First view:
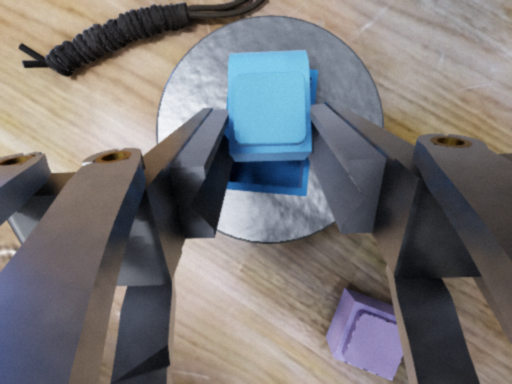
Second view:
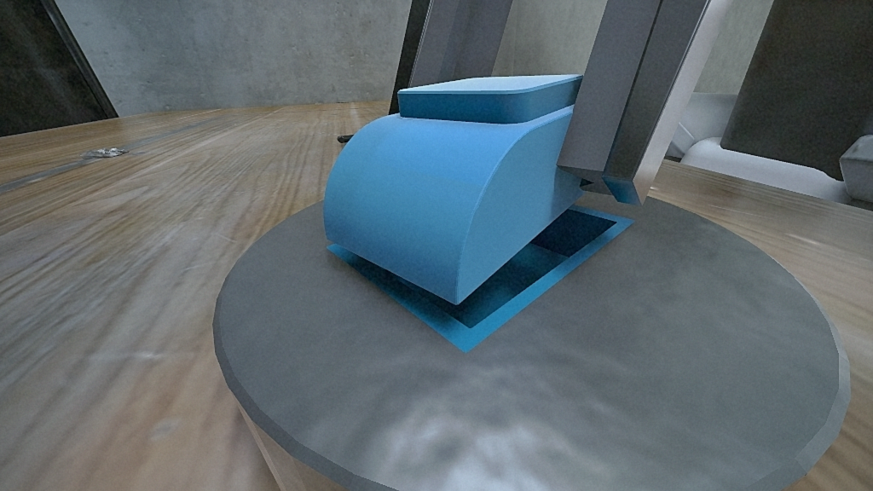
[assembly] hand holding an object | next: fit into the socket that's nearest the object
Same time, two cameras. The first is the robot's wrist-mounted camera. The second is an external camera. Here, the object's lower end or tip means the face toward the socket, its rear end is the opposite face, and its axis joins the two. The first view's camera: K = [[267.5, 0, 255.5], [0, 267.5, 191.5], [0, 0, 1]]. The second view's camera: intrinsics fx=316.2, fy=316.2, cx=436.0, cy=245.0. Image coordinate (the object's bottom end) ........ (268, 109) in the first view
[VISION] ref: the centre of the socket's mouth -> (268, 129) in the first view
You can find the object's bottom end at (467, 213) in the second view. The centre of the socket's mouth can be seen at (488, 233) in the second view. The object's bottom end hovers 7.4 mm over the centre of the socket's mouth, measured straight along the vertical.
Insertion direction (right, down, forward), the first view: [0.04, -0.01, 1.00]
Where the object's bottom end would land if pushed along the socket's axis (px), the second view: (467, 245)
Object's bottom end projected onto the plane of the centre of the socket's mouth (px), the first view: (268, 113)
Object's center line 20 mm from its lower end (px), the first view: (268, 90)

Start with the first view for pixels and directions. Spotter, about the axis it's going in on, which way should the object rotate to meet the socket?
Clockwise

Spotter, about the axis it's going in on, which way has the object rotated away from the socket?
Counterclockwise

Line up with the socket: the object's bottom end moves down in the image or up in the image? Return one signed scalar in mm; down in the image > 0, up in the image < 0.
8

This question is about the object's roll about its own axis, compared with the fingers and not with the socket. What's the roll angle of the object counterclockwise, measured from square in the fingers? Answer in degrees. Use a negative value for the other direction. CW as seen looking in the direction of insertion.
-1
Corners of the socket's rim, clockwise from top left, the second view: (347, 245), (496, 189), (617, 222), (470, 329)
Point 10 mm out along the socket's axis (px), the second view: (490, 192)

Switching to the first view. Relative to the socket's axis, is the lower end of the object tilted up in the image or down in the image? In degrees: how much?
Down, 3°

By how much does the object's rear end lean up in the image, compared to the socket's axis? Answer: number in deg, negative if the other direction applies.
3
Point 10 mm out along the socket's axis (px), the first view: (268, 124)
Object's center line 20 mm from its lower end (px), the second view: (465, 110)

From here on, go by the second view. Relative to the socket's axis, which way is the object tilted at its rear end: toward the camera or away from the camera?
Toward

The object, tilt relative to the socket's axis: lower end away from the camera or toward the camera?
Away
